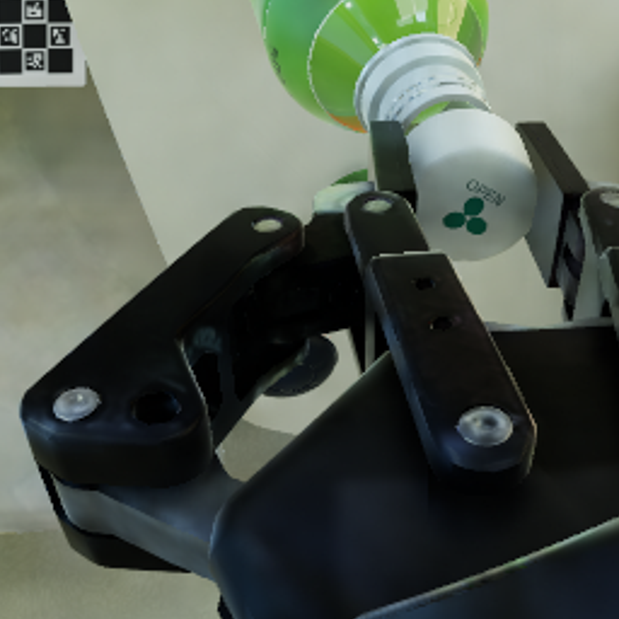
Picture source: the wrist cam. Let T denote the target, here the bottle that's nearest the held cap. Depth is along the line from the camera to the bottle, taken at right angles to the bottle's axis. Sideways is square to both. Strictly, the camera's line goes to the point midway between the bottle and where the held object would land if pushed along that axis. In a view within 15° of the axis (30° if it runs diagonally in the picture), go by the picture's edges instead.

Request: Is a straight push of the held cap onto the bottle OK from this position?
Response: Not yet. Swing the held cap's back end 8° right and 11° away from the camera, pivoting on its leading end. Shift the held cap 3.5 mm toward the camera. Then push it straight on.
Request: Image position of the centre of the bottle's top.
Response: (445, 139)
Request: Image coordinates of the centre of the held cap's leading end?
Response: (460, 165)
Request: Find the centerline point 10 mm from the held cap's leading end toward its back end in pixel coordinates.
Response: (466, 189)
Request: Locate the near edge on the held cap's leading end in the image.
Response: (432, 113)
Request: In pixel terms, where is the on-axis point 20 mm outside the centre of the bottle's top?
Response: (477, 194)
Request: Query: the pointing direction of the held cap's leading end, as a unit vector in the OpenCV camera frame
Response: [0.00, -0.55, 0.83]
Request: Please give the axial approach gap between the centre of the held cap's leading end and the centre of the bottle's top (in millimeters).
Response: 6.0
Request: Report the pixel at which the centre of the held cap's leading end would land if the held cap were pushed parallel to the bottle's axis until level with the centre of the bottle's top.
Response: (451, 149)
